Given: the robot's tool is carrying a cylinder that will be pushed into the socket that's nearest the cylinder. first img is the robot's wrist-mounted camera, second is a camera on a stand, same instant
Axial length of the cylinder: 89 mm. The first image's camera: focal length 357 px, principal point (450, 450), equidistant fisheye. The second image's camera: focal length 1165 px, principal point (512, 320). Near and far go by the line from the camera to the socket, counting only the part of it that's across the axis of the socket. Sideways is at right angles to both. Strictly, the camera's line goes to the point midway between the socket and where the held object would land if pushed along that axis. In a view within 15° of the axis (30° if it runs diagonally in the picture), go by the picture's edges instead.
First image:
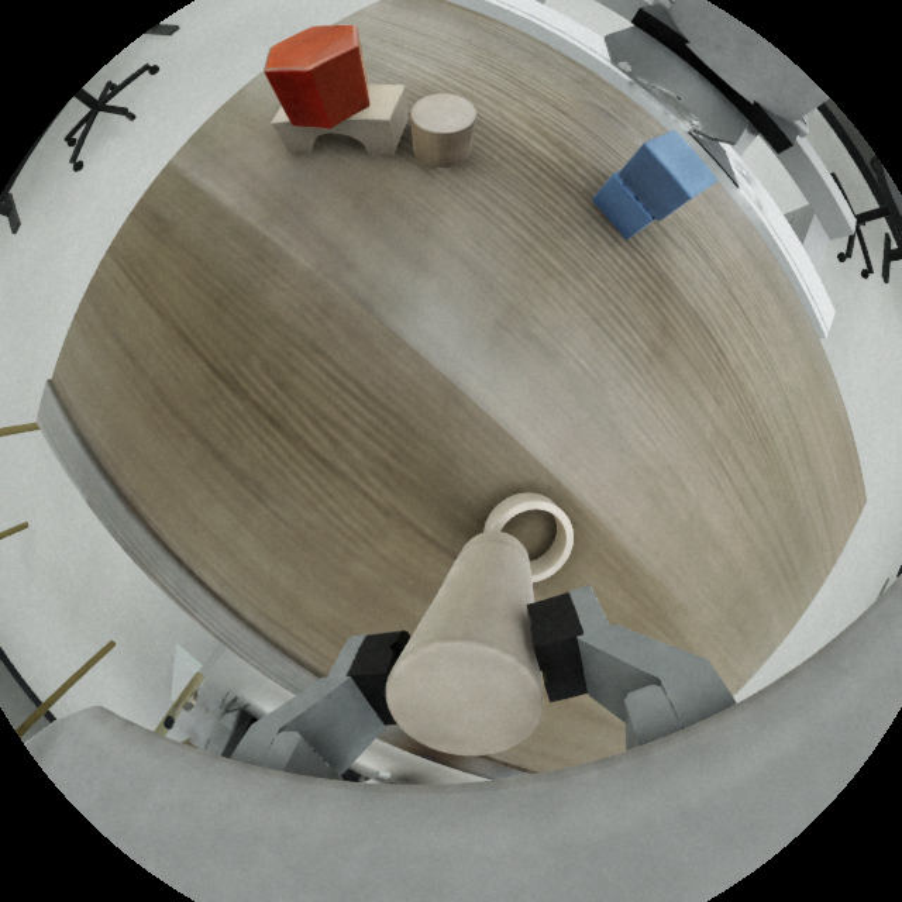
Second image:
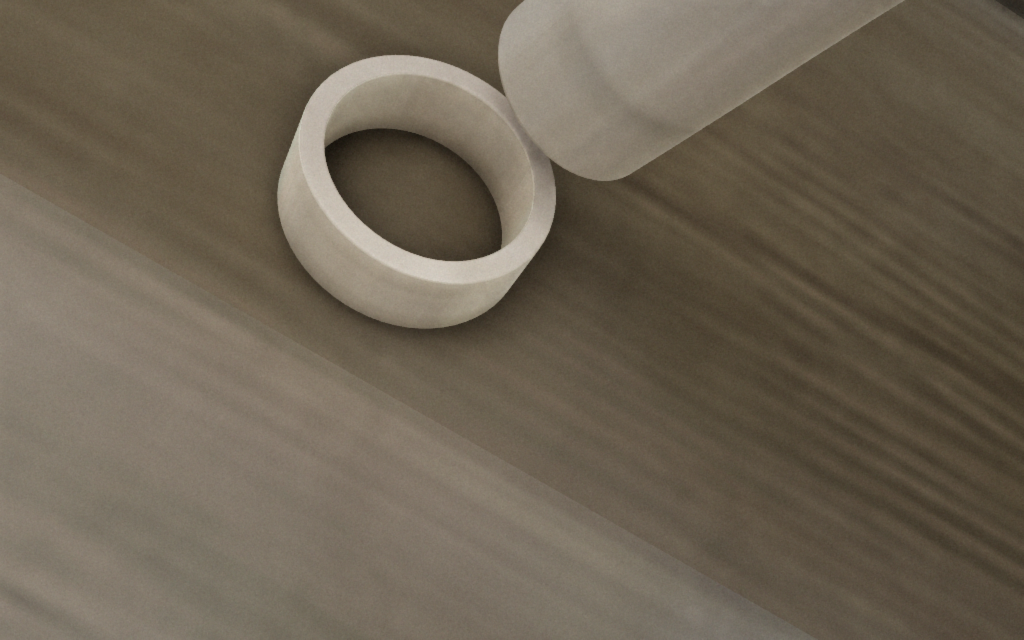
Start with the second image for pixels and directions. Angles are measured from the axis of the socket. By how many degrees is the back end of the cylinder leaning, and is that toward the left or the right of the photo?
16°, toward the right.

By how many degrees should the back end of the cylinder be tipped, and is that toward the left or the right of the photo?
16°, toward the left.

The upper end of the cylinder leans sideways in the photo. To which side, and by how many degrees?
Right, 16°

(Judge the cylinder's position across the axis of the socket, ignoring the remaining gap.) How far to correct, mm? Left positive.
12.2 mm

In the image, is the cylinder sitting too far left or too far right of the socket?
Right

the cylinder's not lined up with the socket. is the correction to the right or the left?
to the left

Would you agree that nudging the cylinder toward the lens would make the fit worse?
No

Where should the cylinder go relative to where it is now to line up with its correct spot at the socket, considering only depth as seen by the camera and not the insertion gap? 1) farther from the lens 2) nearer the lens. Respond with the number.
2
